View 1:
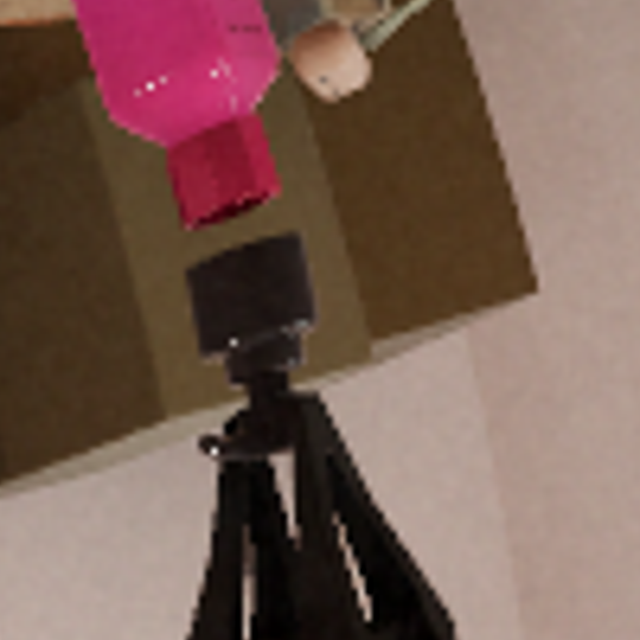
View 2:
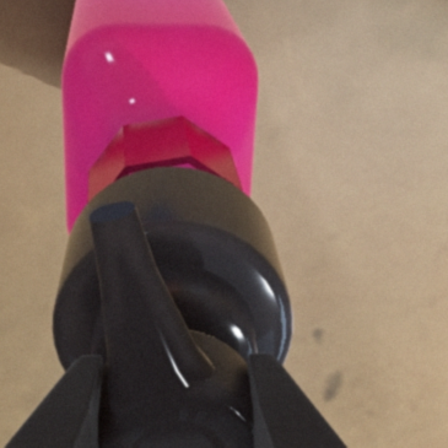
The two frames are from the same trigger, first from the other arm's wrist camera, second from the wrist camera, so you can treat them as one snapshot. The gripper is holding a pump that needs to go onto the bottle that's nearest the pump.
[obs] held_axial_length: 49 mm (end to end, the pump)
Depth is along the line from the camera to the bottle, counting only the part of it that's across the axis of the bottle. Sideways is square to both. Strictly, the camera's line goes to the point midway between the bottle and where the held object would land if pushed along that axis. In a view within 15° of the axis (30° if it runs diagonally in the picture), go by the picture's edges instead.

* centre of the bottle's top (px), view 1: [232, 210]
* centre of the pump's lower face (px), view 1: [243, 254]
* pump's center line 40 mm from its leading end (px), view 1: [273, 415]
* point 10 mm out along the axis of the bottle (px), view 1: [243, 249]
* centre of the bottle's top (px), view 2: [170, 230]
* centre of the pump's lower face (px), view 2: [171, 264]
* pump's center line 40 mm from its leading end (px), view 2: [175, 411]
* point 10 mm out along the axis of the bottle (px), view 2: [174, 258]
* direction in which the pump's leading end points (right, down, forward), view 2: [-0.03, -0.40, 0.92]
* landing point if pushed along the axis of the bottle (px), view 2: [167, 232]
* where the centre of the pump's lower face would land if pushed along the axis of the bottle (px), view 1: [231, 211]
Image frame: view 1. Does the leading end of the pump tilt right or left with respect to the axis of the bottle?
right
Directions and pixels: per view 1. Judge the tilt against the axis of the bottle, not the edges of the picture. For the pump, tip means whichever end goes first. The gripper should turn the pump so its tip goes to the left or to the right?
So the tip goes to the left.
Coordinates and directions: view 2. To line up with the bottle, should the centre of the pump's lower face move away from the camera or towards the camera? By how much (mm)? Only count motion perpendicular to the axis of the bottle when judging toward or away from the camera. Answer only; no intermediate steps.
0 mm
